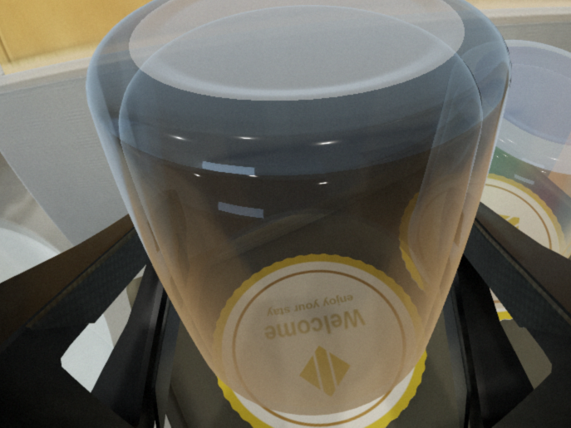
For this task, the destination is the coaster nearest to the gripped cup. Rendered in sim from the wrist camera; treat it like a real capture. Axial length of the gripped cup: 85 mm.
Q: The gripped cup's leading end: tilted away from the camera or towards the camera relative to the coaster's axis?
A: Towards
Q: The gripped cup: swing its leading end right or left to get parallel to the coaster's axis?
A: Right
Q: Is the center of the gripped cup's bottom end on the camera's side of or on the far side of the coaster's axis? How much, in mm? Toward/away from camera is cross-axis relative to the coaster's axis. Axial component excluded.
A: 3.2 mm to the far side
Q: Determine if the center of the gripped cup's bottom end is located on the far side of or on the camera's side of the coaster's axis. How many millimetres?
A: 3.2 mm to the far side
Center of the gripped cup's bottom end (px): x=311, y=298
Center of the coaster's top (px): x=318, y=343
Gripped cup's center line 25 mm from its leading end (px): x=308, y=249
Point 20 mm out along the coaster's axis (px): x=315, y=326
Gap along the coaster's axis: 36.5 mm
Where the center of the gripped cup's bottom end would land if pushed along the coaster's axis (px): x=316, y=335
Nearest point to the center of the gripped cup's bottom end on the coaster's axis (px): x=313, y=307
